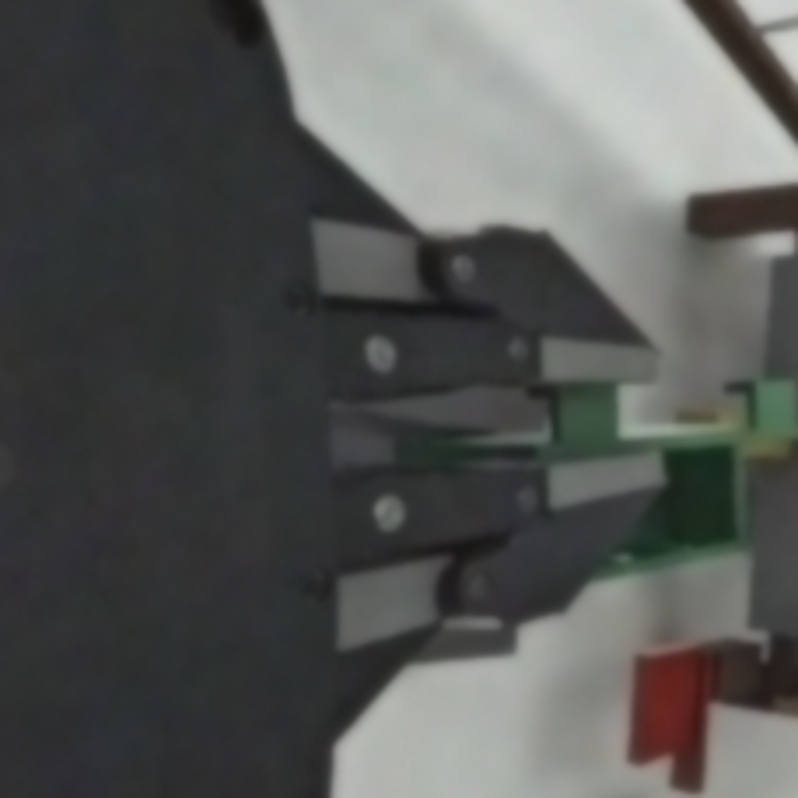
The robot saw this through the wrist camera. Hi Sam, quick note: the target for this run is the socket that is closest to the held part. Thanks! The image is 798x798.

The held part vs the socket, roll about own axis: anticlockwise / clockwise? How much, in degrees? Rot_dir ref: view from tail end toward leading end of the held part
11° anticlockwise
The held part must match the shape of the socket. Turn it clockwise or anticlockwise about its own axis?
Clockwise
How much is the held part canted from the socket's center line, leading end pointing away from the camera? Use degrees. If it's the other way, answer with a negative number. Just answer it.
+10
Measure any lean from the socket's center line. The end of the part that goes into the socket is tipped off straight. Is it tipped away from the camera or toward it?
away
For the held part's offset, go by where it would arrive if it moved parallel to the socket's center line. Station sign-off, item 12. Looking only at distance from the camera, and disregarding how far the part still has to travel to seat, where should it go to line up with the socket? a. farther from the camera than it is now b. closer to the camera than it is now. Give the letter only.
b
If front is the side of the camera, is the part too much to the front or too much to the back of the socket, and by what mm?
Too much to the back, 30 mm.
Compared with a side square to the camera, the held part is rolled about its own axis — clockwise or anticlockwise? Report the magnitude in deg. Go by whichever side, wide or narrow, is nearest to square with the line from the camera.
11° anticlockwise
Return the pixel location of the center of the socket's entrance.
(335, 492)
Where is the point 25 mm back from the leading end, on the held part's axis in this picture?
(614, 503)
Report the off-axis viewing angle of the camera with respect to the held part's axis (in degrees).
30
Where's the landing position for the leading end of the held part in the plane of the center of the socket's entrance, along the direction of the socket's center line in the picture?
(468, 494)
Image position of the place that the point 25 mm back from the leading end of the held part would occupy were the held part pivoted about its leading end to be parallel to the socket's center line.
(631, 504)
